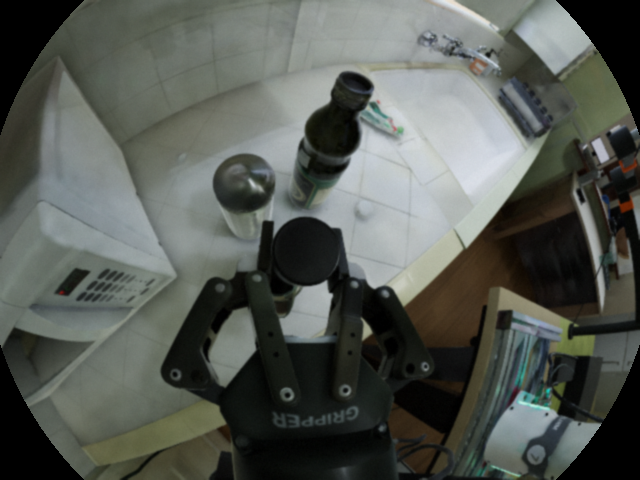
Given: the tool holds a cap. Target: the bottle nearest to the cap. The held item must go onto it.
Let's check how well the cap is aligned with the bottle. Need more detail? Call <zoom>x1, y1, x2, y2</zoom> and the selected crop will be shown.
<zoom>220, 190, 350, 320</zoom>
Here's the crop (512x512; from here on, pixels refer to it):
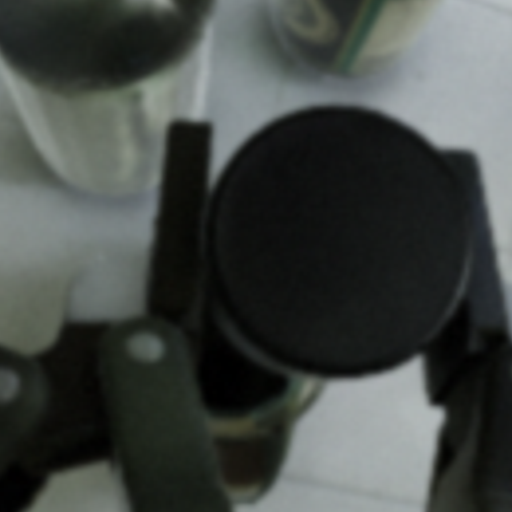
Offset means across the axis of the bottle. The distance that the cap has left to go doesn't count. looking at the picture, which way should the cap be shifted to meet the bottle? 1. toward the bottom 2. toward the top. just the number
1
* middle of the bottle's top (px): (232, 327)
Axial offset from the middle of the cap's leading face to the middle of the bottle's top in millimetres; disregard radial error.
Can't tell exactly when looking along the axis: about 23 to 41 mm. A look from the side would settle it.
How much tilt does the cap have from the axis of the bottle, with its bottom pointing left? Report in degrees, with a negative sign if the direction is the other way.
2
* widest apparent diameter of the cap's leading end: 258 px
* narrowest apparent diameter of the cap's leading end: 250 px
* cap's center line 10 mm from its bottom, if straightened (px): (334, 239)
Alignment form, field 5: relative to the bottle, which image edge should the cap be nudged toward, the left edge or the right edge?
Left edge
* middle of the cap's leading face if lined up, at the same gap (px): (242, 308)
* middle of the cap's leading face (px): (324, 251)
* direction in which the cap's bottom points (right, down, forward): [-0.26, 0.18, 0.95]
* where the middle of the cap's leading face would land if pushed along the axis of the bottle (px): (301, 280)
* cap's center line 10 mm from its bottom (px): (337, 243)
